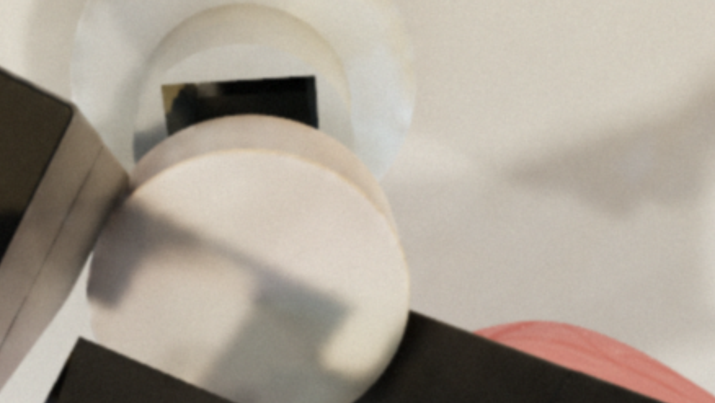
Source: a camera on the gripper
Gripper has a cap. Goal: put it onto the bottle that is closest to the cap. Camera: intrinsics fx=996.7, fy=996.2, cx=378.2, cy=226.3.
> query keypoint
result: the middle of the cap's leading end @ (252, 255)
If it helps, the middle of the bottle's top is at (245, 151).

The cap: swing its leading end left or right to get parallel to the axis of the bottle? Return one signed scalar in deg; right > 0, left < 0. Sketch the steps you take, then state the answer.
Leading end at (252, 255)
10 mm back along its center line: (251, 287)
If it were straight, that would be at (252, 292)
The difference has a component of 1.0 px left
At about 7.95 px/mm, that's 1.0 / 7.95 = 0.1 mm
Its back end leans asin(0.1 / 10) = 1° that way, so its leading end points right
Final answer: -1
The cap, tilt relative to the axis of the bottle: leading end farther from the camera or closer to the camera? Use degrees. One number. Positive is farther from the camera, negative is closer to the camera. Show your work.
If it were straight, the cap would be seen about 28° from end-on
It's seen about 24° from end-on
Its back end leans 28 - 24 = 4° closer to the camera, so its leading end points farther from the camera
Final answer: +4
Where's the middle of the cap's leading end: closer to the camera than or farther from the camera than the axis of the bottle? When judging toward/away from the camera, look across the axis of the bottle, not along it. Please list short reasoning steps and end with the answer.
Leading end at (252, 255), bottle at (245, 151)
Gap along the axis ≈ 11.6 mm
Pushed straight on, it lands at (253, 217)
Its miss has a component of 66.3 px farther from the camera
Scale that way ≈ 6.34 px/mm
Offset = 66.3 / 6.34 = 10.5 mm
Final answer: Farther
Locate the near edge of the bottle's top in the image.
(246, 42)
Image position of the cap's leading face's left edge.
(103, 253)
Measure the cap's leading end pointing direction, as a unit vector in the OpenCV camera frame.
[-0.10, -0.38, 0.92]
